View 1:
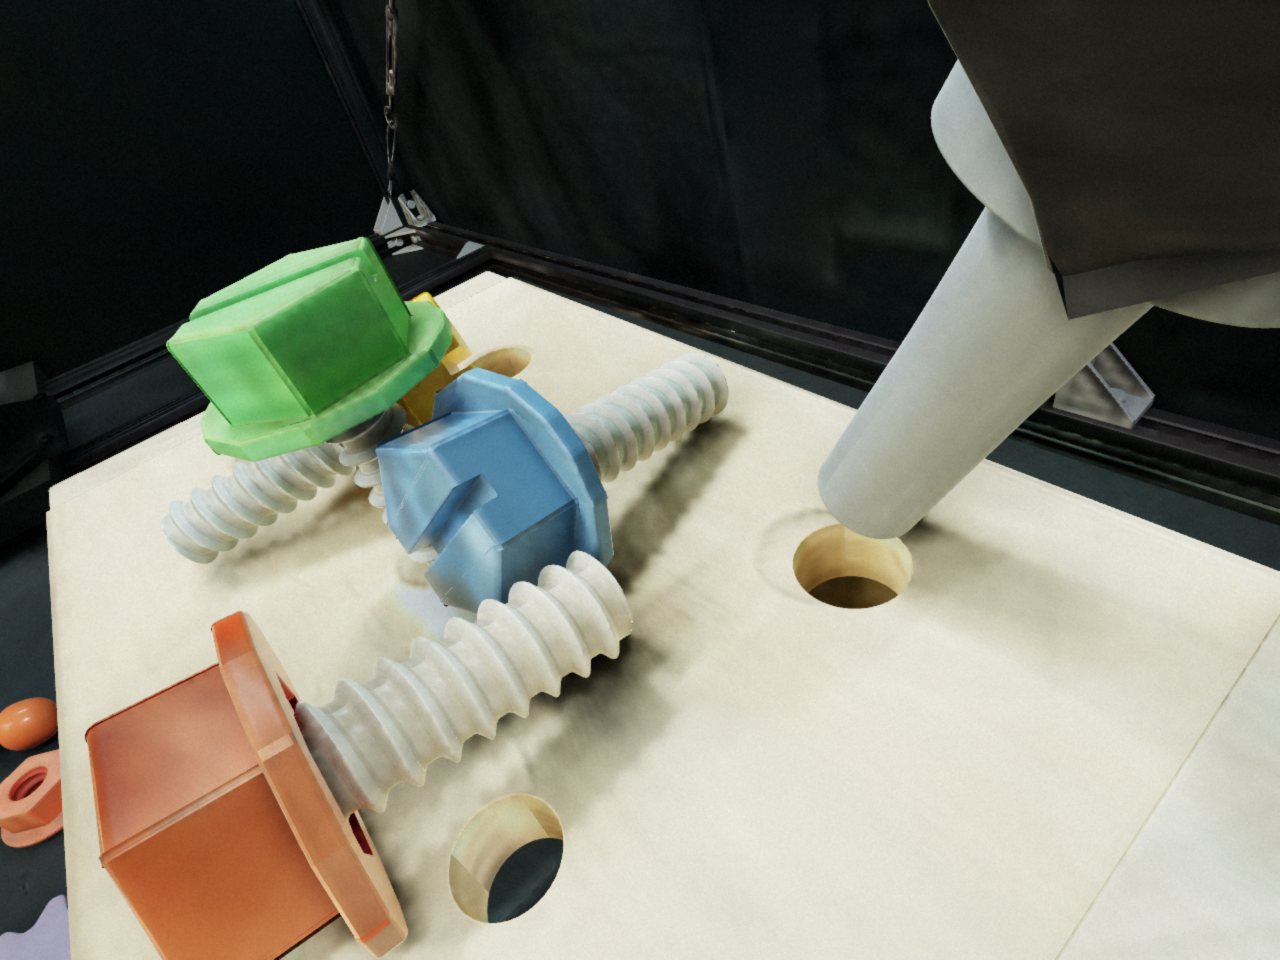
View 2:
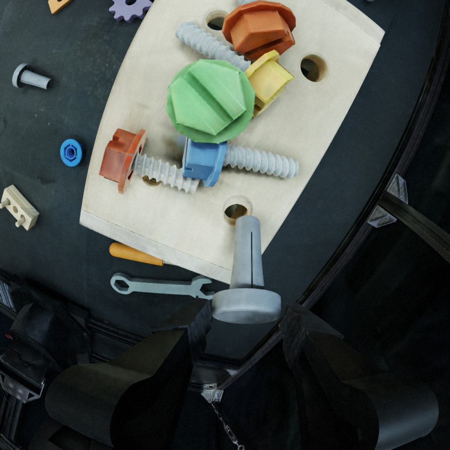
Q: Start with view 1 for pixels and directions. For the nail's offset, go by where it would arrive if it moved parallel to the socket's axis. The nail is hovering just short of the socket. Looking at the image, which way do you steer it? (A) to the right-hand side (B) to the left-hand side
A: B
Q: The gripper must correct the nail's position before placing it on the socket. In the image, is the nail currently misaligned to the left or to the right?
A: To the right
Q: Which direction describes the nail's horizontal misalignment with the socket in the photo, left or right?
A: Right
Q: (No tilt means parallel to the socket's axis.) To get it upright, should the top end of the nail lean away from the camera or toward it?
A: away
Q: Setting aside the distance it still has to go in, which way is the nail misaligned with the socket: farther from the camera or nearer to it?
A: Farther
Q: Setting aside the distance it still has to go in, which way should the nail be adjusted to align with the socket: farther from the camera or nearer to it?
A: Nearer
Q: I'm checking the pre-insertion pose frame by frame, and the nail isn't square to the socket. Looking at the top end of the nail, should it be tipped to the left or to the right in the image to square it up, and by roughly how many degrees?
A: To the left, about 26°
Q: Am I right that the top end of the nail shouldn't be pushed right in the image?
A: Yes
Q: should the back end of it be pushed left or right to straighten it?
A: left
